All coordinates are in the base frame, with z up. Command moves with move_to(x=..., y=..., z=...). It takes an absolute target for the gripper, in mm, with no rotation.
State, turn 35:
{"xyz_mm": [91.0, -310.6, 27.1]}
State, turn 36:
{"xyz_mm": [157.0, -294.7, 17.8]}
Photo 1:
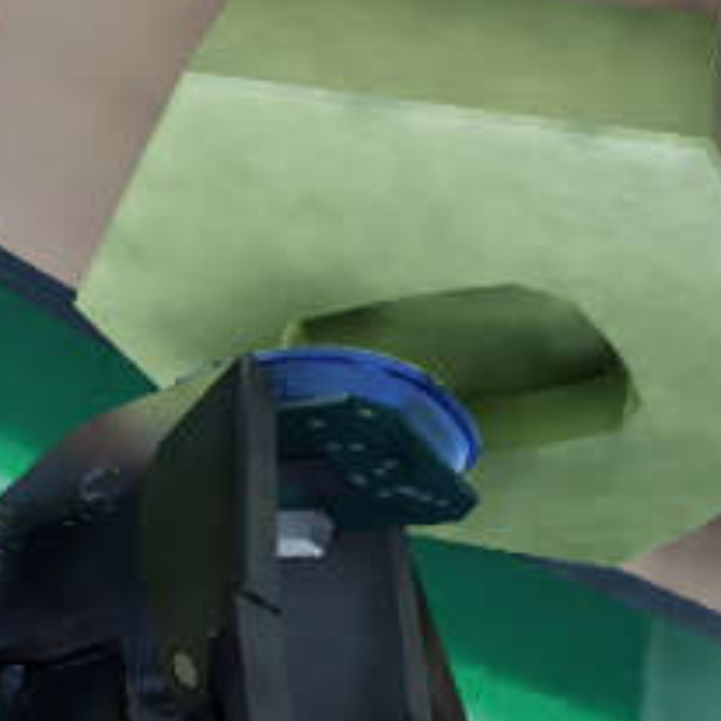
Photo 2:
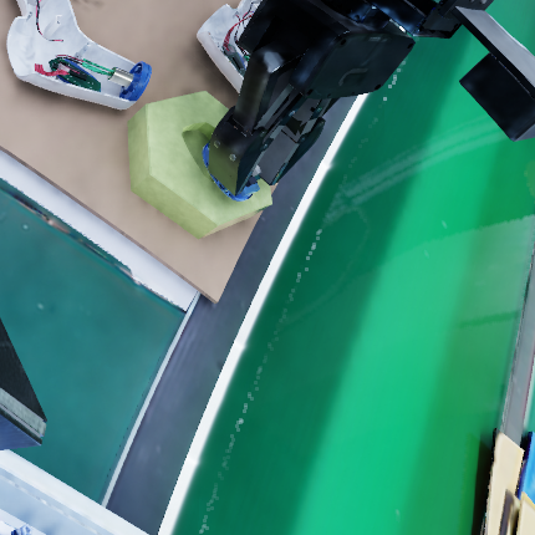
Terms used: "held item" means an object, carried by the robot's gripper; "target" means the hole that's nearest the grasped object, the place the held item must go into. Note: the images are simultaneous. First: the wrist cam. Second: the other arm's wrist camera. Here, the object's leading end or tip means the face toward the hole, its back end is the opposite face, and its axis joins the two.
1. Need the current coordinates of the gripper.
[157.0, -294.7, 17.8]
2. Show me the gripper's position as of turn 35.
[91.0, -310.6, 27.1]
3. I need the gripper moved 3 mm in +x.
move_to(x=160.0, y=-294.7, z=17.8)
